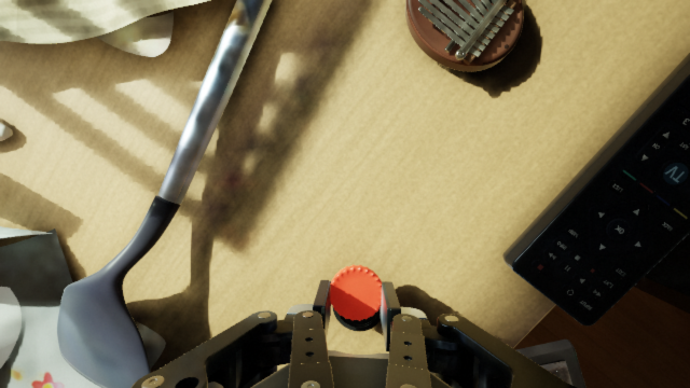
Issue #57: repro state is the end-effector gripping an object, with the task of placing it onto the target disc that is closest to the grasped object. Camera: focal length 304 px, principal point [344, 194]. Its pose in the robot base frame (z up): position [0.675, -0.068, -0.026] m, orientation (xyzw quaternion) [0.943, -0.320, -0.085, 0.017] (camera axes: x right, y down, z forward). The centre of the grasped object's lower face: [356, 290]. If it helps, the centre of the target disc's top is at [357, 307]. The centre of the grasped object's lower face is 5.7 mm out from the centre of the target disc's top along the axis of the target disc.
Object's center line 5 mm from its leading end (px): [356, 293]
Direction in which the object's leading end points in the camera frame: [0.03, -0.09, 1.00]
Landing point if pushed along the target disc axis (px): [357, 286]
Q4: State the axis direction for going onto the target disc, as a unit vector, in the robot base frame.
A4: [0.00, 0.00, -1.00]
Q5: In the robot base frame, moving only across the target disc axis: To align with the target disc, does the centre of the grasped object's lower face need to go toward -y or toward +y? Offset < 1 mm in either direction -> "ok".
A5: -y
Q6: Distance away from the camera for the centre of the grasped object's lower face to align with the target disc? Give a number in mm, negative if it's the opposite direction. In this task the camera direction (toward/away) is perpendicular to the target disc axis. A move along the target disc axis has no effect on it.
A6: 12.7
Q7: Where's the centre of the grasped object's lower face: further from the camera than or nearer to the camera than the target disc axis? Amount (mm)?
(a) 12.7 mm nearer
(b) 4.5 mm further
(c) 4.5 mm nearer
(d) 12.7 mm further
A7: a
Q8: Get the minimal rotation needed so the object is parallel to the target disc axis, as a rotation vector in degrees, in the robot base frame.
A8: [-4, -5, 0]
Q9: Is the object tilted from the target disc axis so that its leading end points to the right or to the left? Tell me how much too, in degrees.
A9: Left, 7°
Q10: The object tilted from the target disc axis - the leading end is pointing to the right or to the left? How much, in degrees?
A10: Left, 7°
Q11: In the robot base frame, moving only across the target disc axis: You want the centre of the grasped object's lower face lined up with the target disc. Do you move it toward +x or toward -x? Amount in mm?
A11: -x, 7.9 mm
